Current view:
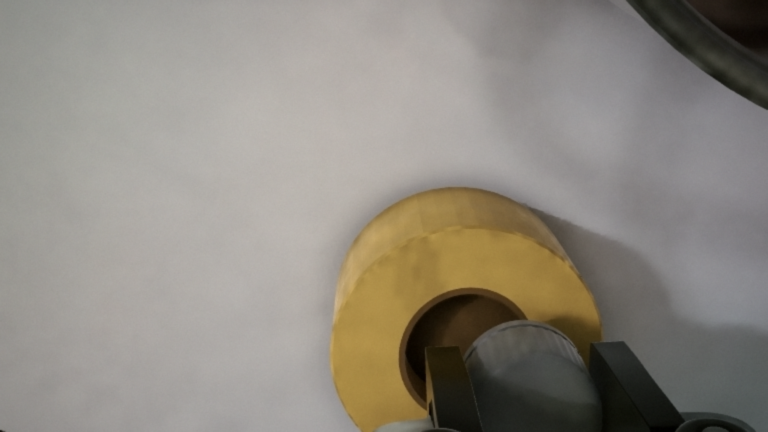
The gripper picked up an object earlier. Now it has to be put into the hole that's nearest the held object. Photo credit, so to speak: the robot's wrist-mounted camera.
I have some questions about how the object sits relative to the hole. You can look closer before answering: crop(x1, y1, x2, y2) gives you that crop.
crop(300, 42, 690, 432)
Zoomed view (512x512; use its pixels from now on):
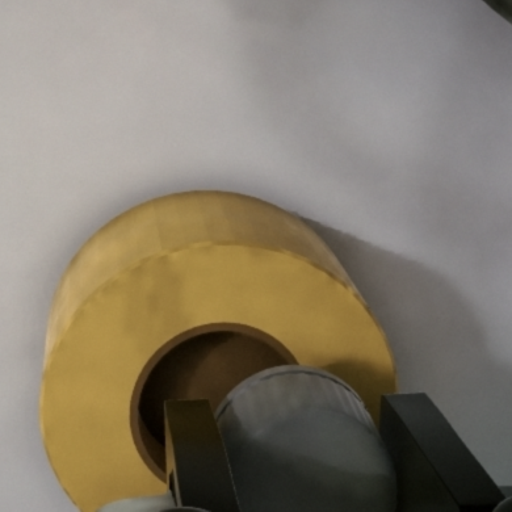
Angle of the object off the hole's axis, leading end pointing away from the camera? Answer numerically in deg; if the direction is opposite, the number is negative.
4
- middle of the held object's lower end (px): (289, 451)
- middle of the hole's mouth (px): (219, 412)
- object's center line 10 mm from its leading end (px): (300, 481)
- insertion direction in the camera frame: [-0.02, -0.30, 0.95]
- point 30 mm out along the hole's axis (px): (242, 508)
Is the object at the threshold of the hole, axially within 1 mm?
no
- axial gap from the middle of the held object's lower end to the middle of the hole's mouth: 15.2 mm
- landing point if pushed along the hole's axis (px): (273, 408)
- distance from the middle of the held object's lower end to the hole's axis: 9.4 mm
